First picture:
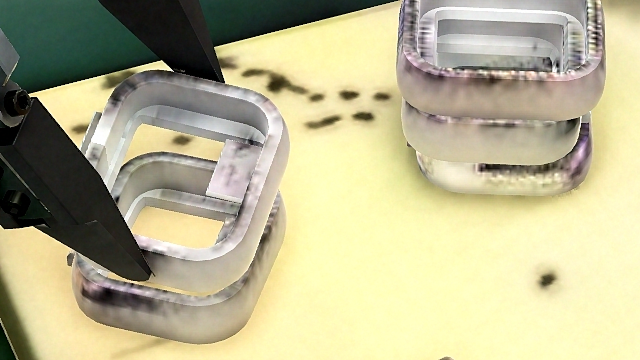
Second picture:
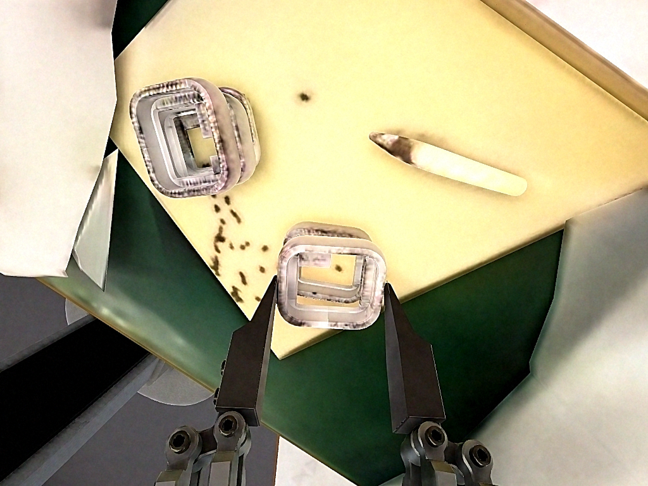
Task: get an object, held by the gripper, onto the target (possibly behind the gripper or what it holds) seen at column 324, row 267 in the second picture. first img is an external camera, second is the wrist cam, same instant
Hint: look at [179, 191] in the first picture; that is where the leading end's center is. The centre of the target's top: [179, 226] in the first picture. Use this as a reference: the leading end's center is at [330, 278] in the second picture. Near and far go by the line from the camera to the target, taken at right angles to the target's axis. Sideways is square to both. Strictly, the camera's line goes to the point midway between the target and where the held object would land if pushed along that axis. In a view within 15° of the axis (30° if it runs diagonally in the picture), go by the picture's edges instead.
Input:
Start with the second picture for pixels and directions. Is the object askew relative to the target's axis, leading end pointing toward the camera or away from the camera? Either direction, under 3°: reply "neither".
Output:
Away
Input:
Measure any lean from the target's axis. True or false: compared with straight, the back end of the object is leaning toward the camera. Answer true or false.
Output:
true
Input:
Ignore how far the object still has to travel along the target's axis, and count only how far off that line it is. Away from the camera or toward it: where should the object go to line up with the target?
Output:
Away from it
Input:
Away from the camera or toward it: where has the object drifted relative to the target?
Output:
Toward it
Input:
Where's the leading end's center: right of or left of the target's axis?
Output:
Right
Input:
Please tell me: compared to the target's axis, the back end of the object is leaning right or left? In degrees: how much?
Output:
11° right
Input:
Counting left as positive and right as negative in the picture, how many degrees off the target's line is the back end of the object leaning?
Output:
-11°
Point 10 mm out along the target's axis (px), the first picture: [177, 195]
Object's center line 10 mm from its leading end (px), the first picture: [177, 166]
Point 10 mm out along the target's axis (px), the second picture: [320, 275]
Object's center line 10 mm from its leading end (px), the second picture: [331, 287]
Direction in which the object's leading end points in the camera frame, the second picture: [-0.02, -0.31, 0.95]
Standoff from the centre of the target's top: 18 mm
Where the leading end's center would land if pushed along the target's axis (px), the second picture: [336, 263]
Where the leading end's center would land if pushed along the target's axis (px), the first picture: [183, 247]
